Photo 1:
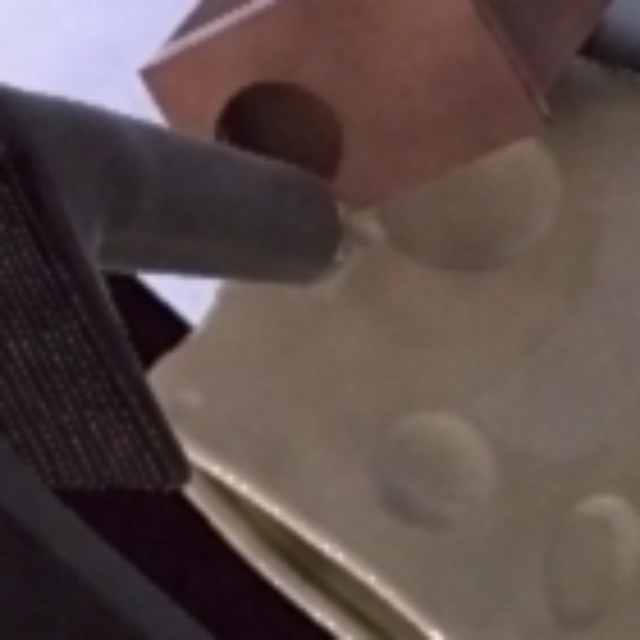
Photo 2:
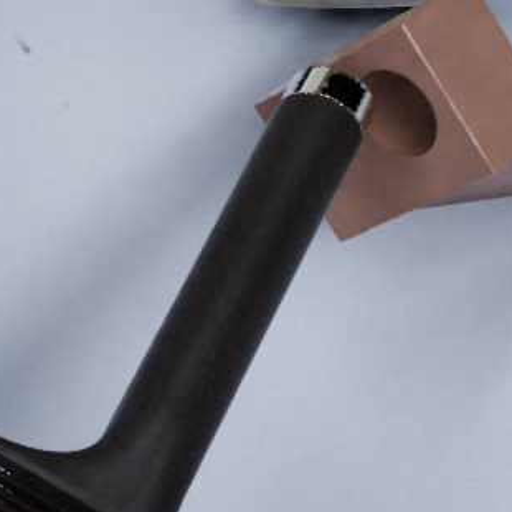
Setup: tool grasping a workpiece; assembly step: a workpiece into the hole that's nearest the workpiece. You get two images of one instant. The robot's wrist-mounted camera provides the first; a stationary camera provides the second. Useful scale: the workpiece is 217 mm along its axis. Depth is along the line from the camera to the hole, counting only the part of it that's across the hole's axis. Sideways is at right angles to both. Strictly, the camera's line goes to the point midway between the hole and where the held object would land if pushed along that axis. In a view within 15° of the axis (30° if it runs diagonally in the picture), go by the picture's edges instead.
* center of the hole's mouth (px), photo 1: x=278, y=141
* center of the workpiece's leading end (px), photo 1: x=297, y=228
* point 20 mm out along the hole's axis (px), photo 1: x=266, y=169
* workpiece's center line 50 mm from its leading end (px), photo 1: x=183, y=209
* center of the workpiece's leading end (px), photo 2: x=335, y=92
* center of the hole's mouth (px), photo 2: x=396, y=113
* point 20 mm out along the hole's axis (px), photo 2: x=339, y=156
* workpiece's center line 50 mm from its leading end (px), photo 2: x=247, y=270
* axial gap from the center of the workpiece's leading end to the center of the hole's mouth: 1.33 cm
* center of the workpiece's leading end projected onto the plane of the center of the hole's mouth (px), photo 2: x=372, y=65
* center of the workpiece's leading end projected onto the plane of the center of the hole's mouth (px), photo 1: x=304, y=206
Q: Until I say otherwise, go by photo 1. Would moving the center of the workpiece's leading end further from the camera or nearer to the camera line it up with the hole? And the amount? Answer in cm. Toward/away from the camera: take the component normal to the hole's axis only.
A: nearer, 0.87 cm
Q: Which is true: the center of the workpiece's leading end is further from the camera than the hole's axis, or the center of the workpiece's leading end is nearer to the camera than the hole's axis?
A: further
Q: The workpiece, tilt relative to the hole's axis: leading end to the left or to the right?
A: right
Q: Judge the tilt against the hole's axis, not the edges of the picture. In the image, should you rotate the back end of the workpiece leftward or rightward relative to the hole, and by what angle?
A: Rightward, 17°
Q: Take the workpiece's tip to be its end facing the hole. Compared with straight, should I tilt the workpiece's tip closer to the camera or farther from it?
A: Closer to the camera.
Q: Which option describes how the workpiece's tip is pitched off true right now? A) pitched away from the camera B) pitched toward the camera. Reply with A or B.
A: A
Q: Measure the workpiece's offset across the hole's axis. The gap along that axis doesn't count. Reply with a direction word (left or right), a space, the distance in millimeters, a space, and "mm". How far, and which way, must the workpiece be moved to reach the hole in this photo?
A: left 7.5 mm
